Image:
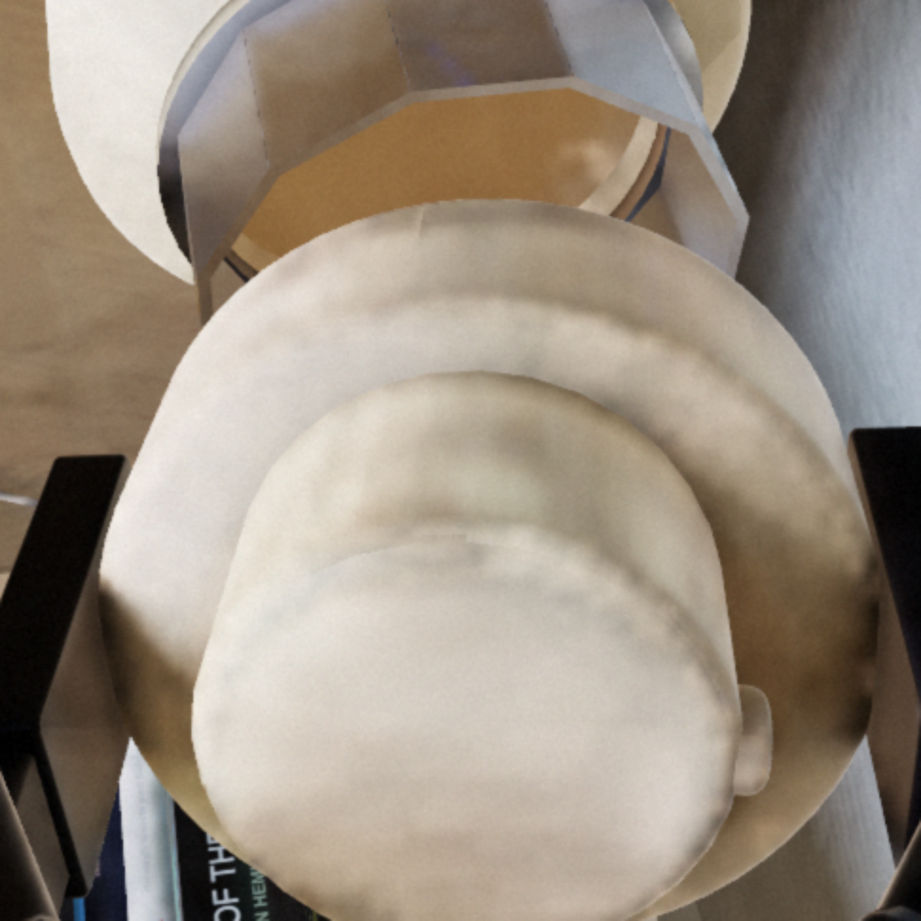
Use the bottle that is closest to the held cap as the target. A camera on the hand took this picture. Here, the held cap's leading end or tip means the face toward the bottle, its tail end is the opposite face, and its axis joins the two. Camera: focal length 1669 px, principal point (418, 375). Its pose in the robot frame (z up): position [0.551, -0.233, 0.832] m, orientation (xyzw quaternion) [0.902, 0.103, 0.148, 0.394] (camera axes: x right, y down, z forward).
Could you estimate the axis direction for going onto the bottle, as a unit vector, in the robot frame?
[0.00, 0.00, -1.00]
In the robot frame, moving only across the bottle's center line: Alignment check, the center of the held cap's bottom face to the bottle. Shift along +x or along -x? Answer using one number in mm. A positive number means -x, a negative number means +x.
-4
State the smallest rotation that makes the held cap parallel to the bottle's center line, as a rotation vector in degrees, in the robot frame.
[15, 20, 0]
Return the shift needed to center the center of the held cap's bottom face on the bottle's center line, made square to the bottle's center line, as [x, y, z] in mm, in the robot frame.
[4.1, 1.3, 0.0]
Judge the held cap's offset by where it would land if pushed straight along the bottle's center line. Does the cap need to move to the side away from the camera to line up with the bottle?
Yes
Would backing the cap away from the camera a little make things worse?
No
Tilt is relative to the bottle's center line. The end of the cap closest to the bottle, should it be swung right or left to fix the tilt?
It should be swung left.
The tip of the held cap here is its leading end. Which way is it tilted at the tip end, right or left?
right
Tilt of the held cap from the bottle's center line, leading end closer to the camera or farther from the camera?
farther
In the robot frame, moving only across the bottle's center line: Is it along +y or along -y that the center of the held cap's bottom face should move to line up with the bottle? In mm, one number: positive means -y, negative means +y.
-1
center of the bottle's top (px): (473, 298)
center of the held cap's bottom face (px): (494, 517)
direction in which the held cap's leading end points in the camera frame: [0.08, -0.48, 0.87]
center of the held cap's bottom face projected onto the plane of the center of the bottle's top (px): (436, 303)
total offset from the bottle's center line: 4 mm
